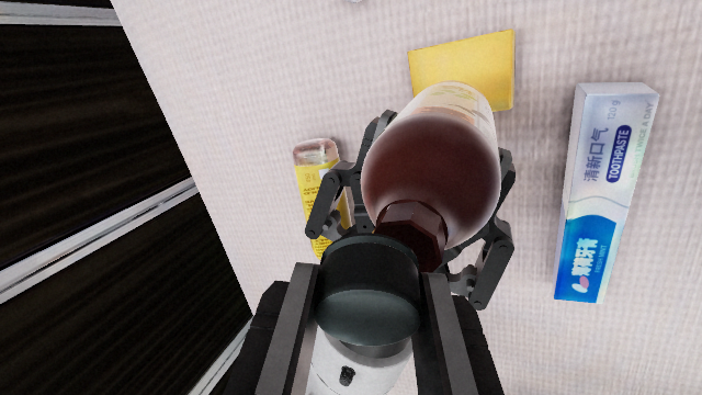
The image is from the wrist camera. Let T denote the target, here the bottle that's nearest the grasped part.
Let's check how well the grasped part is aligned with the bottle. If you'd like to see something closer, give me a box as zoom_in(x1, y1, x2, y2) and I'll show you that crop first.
zoom_in(300, 140, 510, 350)
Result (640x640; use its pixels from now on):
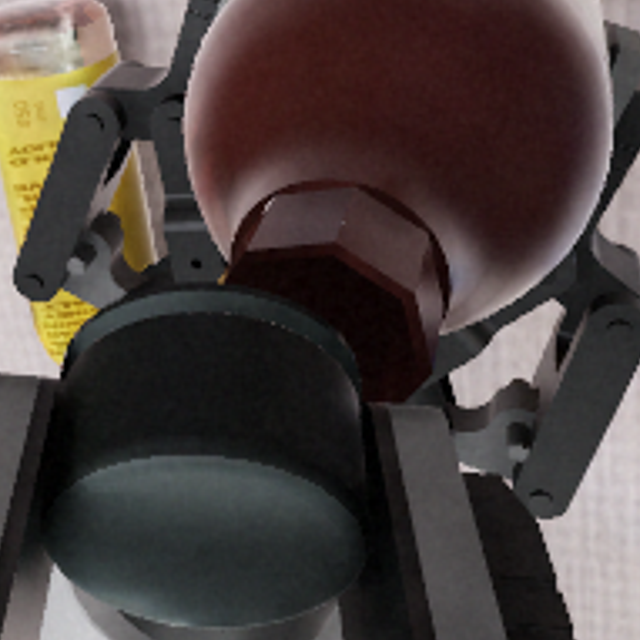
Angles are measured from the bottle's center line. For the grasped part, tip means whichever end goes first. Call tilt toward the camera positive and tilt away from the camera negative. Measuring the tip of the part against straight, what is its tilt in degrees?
+8.6°
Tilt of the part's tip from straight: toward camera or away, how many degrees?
Toward, 8.6°
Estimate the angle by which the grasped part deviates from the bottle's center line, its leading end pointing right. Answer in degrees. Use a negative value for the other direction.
-16.3
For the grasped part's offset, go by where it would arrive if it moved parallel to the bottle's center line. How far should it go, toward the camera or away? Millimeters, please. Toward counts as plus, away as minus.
+4.2 mm
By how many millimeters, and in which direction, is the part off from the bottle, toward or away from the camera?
4.2 mm away from the camera
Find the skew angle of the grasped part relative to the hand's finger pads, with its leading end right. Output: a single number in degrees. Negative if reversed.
0.6
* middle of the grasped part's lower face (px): (209, 387)
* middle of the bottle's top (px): (315, 340)
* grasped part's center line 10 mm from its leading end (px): (205, 474)
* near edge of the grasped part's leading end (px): (250, 287)
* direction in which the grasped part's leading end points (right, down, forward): [0.08, -0.63, 0.77]
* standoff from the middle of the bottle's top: 8.0 mm
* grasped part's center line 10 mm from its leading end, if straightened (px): (179, 455)
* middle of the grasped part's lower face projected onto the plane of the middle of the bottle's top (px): (230, 340)
